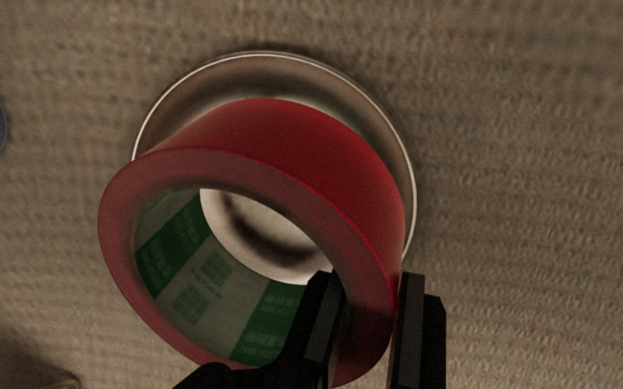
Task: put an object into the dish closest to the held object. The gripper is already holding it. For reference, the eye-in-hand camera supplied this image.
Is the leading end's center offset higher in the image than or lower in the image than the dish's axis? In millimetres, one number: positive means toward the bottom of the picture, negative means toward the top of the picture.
-3
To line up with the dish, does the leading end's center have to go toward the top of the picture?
No
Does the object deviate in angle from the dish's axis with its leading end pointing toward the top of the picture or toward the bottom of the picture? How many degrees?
Up, 13°
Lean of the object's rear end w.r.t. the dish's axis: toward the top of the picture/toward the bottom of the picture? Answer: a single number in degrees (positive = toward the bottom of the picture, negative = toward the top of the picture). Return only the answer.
13
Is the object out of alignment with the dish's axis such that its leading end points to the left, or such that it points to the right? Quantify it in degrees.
Right, 9°
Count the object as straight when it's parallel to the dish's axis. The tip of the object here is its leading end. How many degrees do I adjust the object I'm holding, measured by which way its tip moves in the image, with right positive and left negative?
-9°
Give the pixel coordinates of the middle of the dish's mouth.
[266, 207]
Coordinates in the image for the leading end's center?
[280, 217]
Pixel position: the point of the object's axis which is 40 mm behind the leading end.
[238, 283]
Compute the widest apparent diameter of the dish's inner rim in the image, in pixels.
286 px
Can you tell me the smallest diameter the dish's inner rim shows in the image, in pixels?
261 px
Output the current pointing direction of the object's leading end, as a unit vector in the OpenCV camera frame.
[0.28, -0.50, 0.82]
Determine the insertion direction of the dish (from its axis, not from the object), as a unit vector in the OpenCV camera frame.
[0.13, -0.30, 0.94]
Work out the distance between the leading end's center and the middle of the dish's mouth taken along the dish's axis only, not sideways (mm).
19 mm
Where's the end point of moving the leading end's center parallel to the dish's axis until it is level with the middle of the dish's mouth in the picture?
[288, 202]
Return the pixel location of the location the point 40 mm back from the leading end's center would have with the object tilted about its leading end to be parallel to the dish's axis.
[254, 262]
